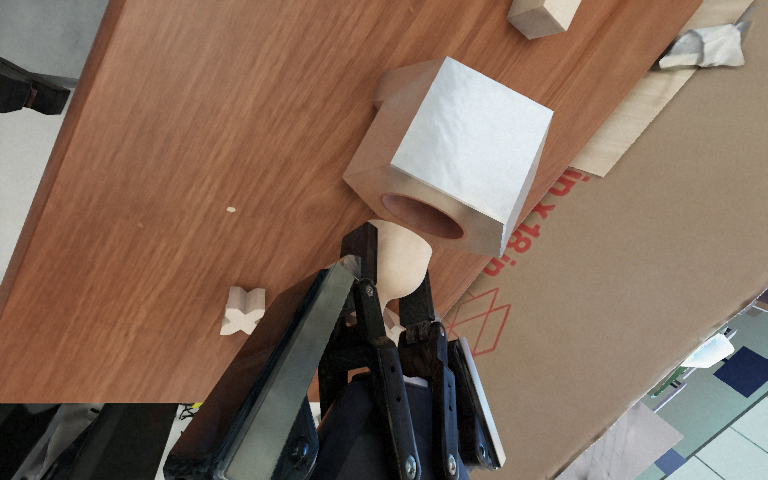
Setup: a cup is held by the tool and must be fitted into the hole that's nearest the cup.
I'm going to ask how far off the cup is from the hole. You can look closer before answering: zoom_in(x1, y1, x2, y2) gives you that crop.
zoom_in(330, 150, 520, 340)
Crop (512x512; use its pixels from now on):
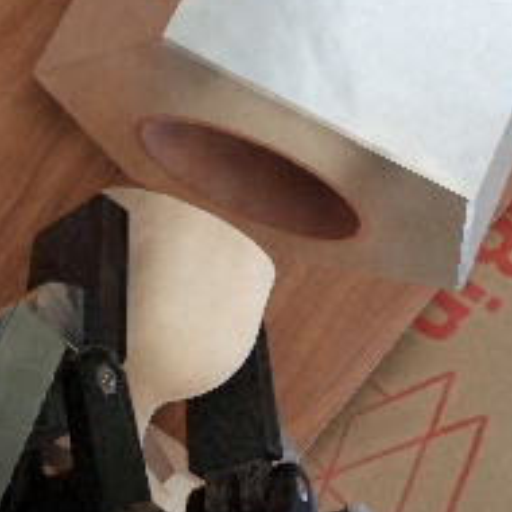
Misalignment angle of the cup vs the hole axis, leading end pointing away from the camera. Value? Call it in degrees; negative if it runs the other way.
+9
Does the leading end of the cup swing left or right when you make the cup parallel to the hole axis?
Right
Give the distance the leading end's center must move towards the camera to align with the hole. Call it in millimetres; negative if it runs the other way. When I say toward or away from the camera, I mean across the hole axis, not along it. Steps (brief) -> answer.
Leading end at (183, 239), hole at (246, 185)
Gap along the axis ≈ 13.1 mm
Pushed straight in, it lands at (207, 191)
Its miss has a component of 23.1 px farther from the camera
Scale that way ≈ 1.22 px/mm
Offset = 23.1 / 1.22 = 18.9 mm
Final answer: +18.9
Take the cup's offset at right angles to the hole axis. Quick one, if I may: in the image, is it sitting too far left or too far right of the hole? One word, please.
left
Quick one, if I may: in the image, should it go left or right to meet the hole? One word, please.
right
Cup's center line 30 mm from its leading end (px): (129, 355)
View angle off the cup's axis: 71 deg
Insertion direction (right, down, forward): [0.44, -0.88, 0.15]
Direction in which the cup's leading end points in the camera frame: [0.41, -0.86, 0.30]
